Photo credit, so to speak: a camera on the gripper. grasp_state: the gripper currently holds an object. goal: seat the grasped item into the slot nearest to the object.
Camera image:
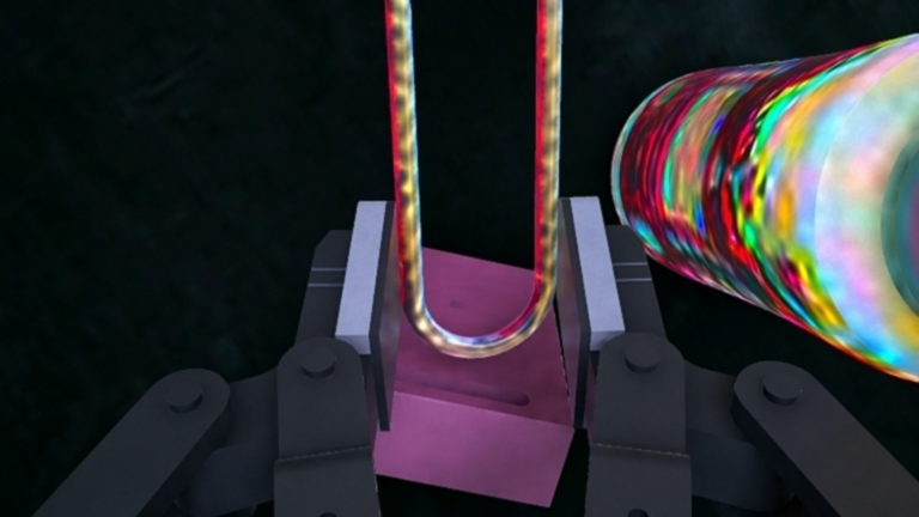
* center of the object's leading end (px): (483, 355)
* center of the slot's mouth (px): (454, 385)
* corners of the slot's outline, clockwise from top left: (379, 363), (529, 393), (530, 408), (377, 376)
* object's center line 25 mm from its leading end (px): (477, 238)
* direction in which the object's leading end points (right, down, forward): [0.05, 0.91, 0.41]
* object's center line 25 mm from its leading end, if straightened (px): (514, 240)
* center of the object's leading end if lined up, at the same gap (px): (465, 344)
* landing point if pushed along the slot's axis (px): (472, 397)
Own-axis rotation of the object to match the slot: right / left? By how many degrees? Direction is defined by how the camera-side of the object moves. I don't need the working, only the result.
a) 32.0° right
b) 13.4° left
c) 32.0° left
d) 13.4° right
b
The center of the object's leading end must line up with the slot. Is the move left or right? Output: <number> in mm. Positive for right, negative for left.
-4.0
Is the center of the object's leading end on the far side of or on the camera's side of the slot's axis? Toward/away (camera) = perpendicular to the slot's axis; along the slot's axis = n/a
camera's side
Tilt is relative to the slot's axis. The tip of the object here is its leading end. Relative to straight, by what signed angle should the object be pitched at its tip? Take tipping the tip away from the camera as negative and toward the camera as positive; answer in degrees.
+3.1°
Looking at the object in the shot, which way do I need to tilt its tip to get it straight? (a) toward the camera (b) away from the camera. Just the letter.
a
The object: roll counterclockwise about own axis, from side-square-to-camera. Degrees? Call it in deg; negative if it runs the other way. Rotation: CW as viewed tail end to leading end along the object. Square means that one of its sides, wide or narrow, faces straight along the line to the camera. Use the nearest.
+12.3
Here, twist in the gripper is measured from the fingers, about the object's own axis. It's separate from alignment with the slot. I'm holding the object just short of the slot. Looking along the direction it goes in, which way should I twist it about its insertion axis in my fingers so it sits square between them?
Clockwise
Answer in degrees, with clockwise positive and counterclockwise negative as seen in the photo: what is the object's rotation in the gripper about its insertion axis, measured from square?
-13.1°
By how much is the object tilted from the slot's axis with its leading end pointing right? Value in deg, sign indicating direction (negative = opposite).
+15.5
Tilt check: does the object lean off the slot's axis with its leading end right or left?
right
